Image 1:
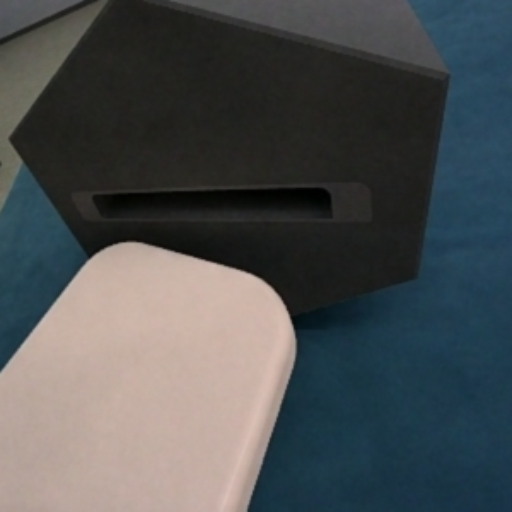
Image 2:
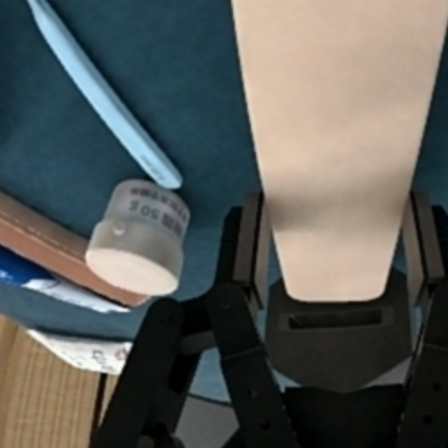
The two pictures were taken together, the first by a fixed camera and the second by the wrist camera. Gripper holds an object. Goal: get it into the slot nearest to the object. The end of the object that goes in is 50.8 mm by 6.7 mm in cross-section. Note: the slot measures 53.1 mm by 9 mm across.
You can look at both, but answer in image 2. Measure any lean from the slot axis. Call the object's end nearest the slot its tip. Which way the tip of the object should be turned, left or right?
It should be turned to the right.
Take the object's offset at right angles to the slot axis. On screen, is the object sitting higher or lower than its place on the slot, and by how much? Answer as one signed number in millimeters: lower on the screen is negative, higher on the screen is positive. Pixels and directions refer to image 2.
+11.2 mm
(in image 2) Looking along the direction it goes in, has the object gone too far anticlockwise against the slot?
Yes
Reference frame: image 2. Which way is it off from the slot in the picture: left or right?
Right
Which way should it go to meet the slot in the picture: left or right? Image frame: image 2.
Left
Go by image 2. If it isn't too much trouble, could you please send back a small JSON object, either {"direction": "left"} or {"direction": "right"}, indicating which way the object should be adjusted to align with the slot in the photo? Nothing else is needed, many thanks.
{"direction": "left"}
